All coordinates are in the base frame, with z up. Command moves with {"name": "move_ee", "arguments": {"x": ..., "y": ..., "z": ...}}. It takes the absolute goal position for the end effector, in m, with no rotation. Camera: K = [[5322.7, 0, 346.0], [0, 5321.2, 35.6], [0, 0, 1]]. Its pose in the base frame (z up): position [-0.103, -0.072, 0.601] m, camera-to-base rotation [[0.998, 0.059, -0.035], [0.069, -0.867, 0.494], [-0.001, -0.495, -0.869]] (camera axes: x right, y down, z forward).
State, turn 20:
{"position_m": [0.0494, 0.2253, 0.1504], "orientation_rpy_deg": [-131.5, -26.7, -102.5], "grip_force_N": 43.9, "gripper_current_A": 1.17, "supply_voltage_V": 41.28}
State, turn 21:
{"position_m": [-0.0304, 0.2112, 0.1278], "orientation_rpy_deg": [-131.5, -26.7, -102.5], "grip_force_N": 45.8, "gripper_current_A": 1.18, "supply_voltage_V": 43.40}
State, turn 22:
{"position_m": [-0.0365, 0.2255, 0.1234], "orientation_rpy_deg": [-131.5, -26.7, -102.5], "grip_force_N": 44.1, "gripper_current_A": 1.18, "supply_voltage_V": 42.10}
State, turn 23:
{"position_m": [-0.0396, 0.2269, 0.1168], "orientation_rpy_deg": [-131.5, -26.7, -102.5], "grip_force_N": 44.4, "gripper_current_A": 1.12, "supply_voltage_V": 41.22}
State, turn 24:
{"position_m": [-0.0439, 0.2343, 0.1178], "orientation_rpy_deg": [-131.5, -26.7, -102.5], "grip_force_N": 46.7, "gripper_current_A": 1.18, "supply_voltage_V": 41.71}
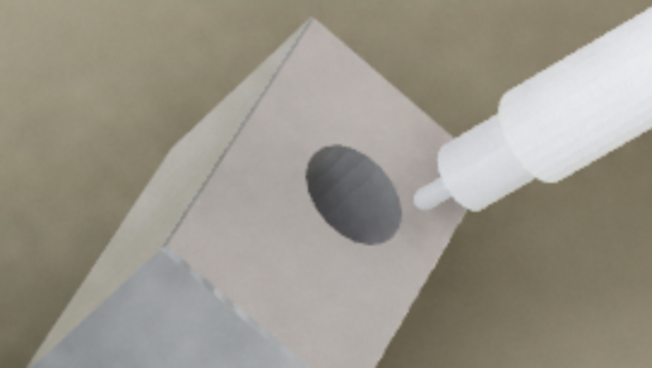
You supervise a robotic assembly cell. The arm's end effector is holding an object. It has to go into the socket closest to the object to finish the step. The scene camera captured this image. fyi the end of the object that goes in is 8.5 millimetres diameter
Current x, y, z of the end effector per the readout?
[-0.0439, 0.2343, 0.1178]
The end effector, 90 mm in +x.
{"name": "move_ee", "arguments": {"x": 0.0461, "y": 0.2343, "z": 0.1178}}
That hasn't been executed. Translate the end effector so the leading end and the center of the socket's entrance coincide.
{"name": "move_ee", "arguments": {"x": -0.0511, "y": 0.2337, "z": 0.1203}}
